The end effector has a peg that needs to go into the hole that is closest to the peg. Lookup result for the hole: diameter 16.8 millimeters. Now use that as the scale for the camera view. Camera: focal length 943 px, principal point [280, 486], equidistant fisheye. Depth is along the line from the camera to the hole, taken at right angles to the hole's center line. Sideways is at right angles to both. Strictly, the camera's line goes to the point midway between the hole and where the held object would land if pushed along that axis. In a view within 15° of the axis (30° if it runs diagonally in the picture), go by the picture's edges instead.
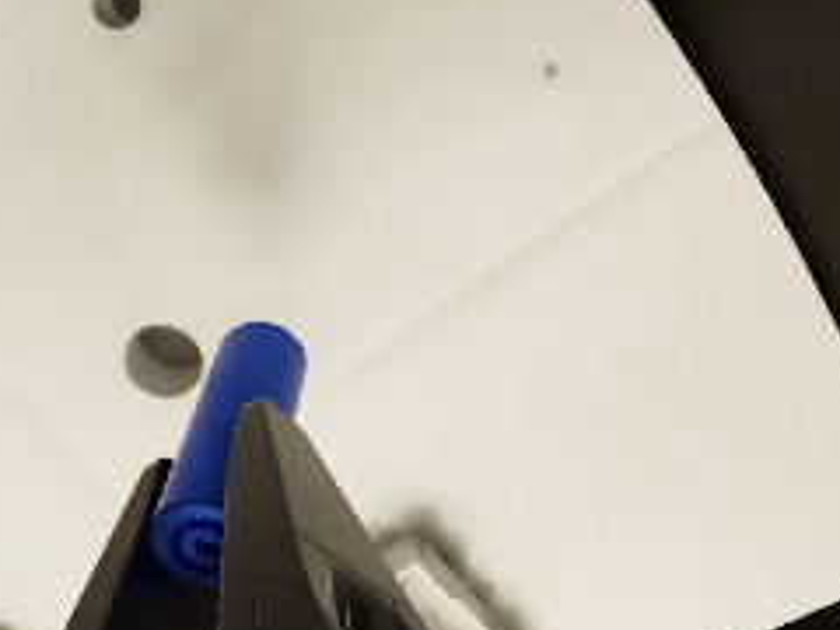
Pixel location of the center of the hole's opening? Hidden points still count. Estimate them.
[163, 361]
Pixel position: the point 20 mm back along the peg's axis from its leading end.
[242, 425]
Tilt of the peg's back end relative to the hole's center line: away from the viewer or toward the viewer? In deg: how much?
6 deg away
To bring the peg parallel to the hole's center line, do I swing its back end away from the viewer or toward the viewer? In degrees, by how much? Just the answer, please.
6 deg toward
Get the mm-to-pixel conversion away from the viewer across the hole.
4.2
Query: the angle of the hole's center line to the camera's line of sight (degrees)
29
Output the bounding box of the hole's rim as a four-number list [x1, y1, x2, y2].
[123, 324, 203, 397]
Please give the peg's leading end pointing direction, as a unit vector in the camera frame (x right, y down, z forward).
[0.14, -0.63, 0.76]
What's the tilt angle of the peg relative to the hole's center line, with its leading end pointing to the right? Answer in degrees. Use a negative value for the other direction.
1
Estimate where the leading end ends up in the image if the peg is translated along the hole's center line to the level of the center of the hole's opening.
[275, 309]
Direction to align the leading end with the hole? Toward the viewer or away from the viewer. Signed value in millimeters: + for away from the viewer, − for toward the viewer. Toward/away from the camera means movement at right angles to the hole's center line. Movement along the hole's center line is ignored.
19.8
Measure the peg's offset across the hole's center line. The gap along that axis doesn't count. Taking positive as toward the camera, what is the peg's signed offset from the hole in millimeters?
+19.8 mm
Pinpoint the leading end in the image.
[262, 359]
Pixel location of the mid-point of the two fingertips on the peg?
[223, 451]
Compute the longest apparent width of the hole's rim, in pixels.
80
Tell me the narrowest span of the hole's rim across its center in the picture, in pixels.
71
